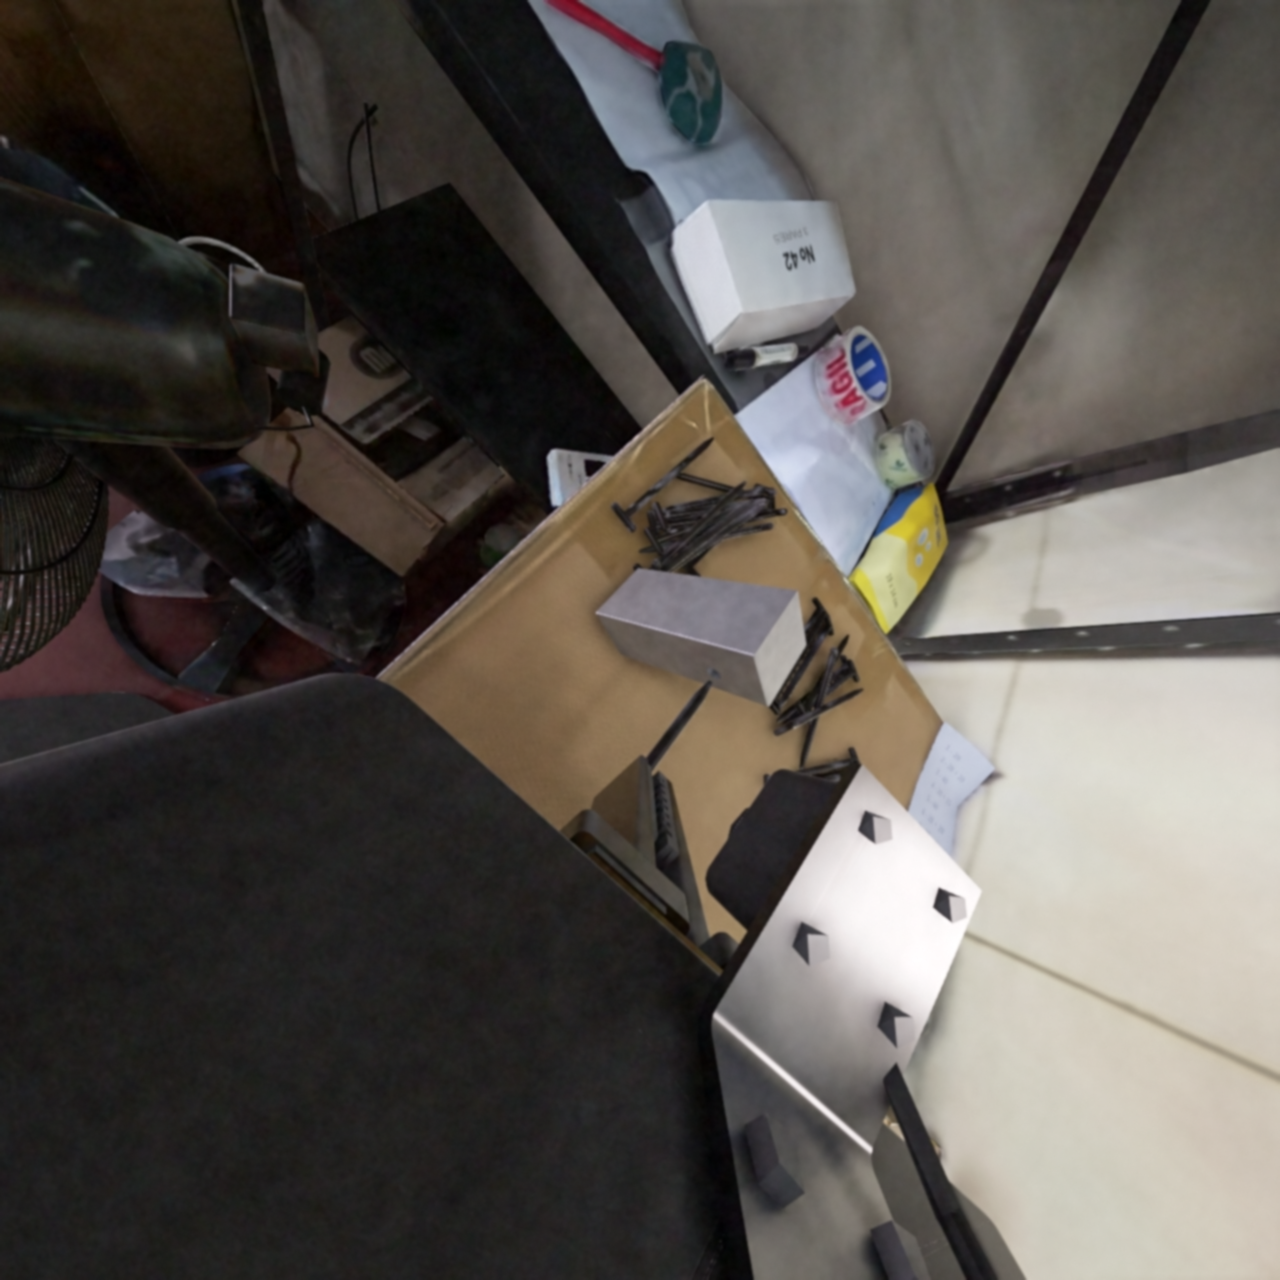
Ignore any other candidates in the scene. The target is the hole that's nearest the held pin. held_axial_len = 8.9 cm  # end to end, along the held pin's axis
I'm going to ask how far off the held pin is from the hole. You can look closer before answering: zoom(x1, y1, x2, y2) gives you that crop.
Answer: zoom(660, 620, 770, 730)
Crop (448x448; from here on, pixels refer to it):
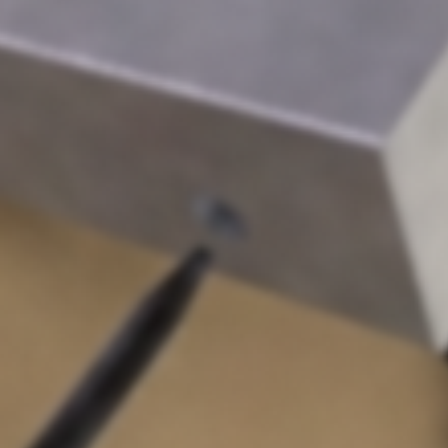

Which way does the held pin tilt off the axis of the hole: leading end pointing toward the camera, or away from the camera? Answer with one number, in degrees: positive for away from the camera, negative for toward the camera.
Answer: +1

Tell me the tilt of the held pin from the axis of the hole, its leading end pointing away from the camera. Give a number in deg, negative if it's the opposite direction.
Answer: +1

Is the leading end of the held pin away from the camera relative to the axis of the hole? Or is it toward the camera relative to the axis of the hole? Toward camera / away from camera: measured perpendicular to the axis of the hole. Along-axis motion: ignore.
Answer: toward

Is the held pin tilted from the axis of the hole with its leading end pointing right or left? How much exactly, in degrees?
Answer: right, 1°
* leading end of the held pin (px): (207, 249)
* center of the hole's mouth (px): (219, 217)
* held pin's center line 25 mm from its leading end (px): (68, 436)
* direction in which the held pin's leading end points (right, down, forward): [0.61, -0.67, 0.43]
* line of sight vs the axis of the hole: 63°
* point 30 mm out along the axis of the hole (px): (61, 440)
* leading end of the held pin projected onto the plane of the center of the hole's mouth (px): (237, 207)
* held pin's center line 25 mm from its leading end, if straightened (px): (71, 442)
